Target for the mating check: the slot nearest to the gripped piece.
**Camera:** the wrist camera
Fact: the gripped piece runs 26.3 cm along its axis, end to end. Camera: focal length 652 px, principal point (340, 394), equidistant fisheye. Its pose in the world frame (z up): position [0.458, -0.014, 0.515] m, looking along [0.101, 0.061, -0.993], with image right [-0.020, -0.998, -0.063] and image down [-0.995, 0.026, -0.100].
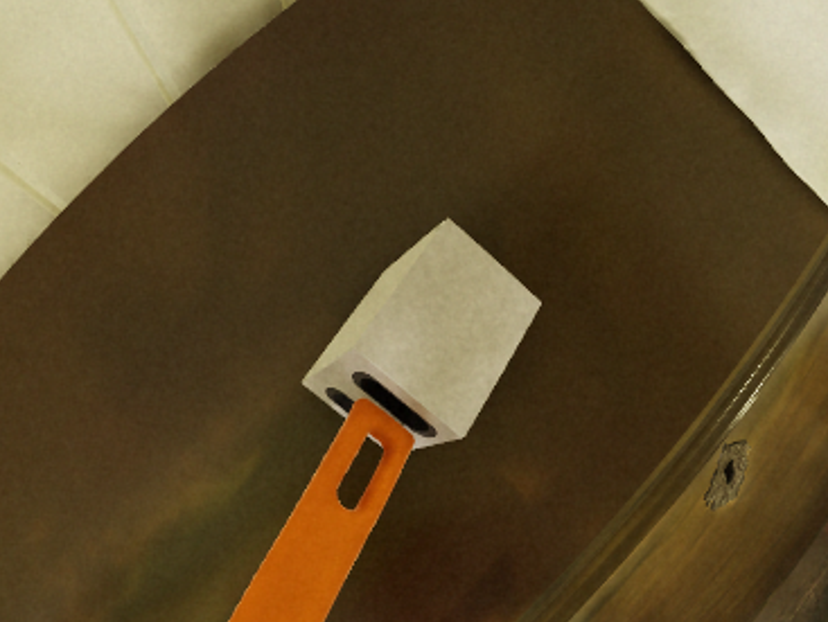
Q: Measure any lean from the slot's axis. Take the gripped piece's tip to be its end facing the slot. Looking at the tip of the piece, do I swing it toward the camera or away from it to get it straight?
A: Toward
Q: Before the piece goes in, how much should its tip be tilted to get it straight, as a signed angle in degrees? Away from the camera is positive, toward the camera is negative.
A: -19°
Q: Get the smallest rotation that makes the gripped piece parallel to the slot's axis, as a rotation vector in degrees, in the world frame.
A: [-12, -14, -5]
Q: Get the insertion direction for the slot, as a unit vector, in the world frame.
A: [0.79, -0.54, -0.30]
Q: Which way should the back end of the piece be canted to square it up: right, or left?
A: It should be canted left.
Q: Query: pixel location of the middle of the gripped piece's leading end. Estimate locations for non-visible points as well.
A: (387, 418)
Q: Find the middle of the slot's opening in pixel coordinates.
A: (394, 405)
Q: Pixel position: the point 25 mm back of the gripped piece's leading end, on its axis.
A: (353, 483)
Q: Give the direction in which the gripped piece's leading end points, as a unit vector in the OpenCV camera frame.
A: [0.40, -0.67, 0.63]
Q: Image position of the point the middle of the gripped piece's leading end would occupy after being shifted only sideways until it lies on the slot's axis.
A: (386, 417)
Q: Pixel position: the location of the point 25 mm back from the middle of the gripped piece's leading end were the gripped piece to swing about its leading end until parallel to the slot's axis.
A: (340, 488)
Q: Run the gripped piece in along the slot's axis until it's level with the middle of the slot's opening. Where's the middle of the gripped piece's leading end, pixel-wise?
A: (395, 406)
